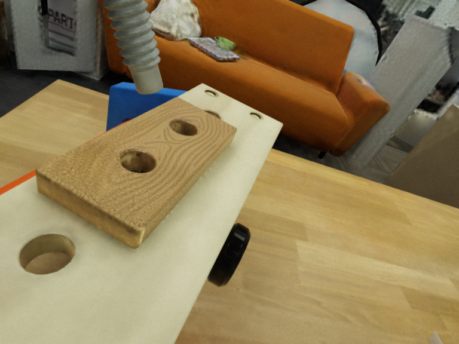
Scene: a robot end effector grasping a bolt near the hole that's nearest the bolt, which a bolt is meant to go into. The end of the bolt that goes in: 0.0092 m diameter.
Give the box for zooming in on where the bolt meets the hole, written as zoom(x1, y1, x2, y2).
zoom(90, 0, 330, 240)
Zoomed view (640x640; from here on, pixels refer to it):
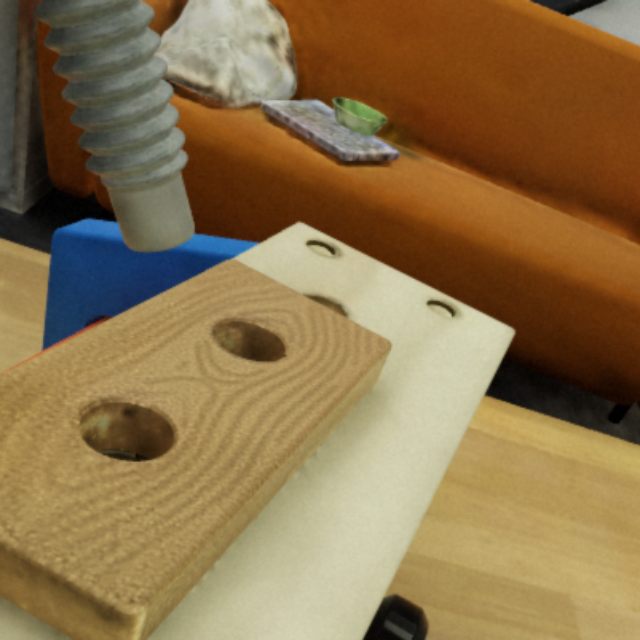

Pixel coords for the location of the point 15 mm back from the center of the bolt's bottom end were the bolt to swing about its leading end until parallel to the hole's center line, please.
(184, 112)

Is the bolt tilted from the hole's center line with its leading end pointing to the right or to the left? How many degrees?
25° right

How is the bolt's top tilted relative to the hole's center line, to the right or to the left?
Left

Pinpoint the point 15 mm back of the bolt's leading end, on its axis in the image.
(122, 105)

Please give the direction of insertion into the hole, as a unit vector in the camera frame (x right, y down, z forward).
[-0.34, 0.74, 0.59]

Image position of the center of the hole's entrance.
(128, 428)

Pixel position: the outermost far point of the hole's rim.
(133, 400)

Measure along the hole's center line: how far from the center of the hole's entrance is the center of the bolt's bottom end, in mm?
29.6 mm

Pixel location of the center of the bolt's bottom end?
(161, 238)

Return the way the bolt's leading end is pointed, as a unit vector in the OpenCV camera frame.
[0.09, 0.75, 0.65]

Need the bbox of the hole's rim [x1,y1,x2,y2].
[79, 399, 175, 459]
